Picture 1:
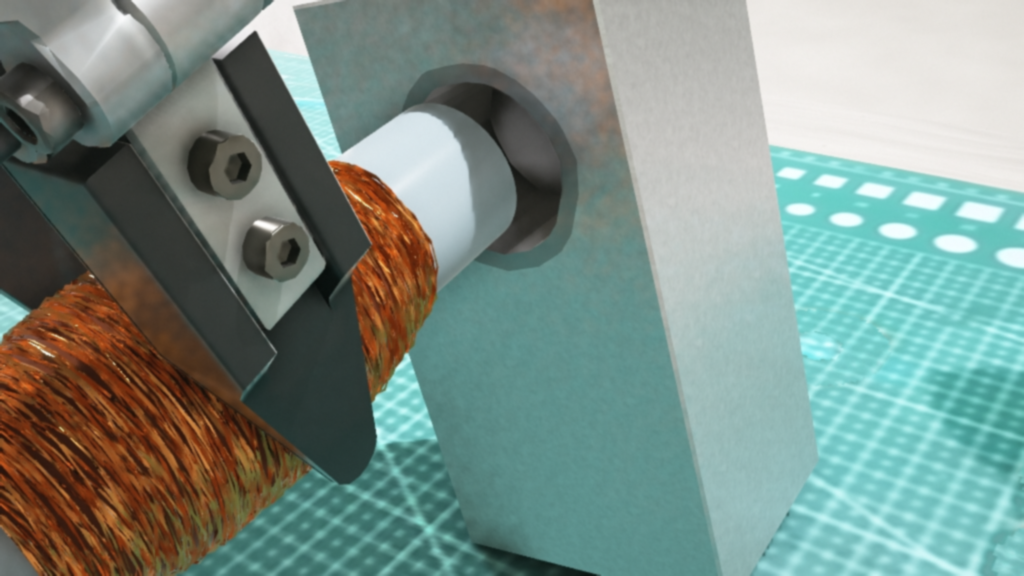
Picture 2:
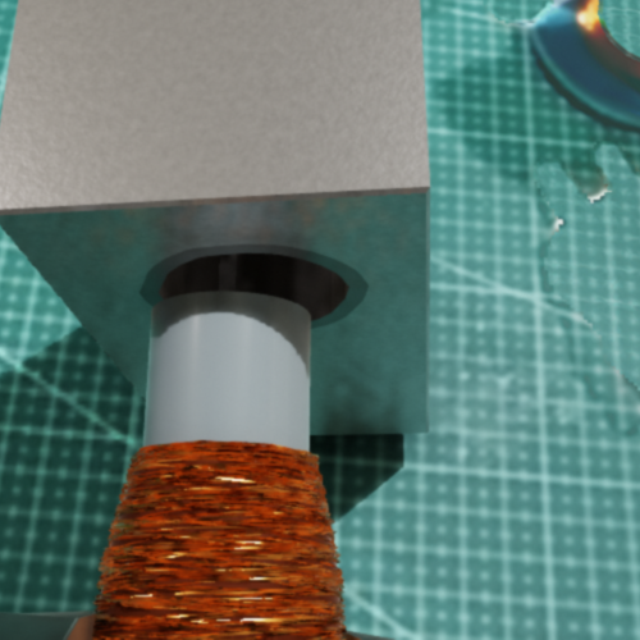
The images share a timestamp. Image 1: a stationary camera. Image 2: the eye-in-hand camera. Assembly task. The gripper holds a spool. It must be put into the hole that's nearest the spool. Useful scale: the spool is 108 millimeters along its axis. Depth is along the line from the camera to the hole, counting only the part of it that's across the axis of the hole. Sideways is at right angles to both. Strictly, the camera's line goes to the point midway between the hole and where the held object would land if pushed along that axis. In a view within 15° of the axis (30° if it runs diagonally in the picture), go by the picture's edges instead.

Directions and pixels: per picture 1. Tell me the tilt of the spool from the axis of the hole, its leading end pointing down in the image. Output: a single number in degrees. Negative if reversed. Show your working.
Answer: Leading end at [451, 174]
50 mm back along its center line: [222, 355]
If it were straight, that would be at [214, 326]
The difference has a component of 28.7 px down in the image
At about 7.93 px/mm, that's 28.7 / 7.93 = 3.6 mm
Its back end leans asin(3.6 / 50) = 4° that way, so its leading end points up in the image
So: -4
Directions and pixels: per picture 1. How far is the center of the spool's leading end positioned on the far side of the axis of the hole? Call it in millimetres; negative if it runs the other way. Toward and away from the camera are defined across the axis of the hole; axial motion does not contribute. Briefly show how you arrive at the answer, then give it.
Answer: Picture 1: leading end at [451, 174], hole at [484, 170]
Picture 2: leading end at [231, 315], hole at [253, 293]
Let g be the gap along the axis, d the offset away from picture 1's camera, and s the offset downward in picture 1
s ≈ -2.2 mm
In picture 1 it looks 4.8 mm out along the axis: 0.69 g + 0.73 d + 0.01 s = 4.8
In picture 2 it looks -3.4 mm across the axis (right is positive): -0.84 d + 0.54 s = -3.4
Solving: g = 4.2 mm, d = 2.6 mm
So: +2.6
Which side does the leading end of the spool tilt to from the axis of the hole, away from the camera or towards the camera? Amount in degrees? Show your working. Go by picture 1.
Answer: If it were straight, the spool would be seen about 45° from end-on
It's seen about 48° from end-on
Its back end leans 48 - 45 = 3° away from the camera, so its leading end points towards the camera
So: 3° towards
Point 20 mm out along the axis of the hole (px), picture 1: [406, 221]
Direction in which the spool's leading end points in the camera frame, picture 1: [0.55, -0.53, 0.64]
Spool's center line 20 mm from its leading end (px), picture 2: [226, 443]
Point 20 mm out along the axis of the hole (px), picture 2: [250, 415]
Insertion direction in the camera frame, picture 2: [0.02, -0.91, 0.41]
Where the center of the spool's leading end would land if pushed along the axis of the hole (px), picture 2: [232, 291]
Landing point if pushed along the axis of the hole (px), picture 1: [466, 165]
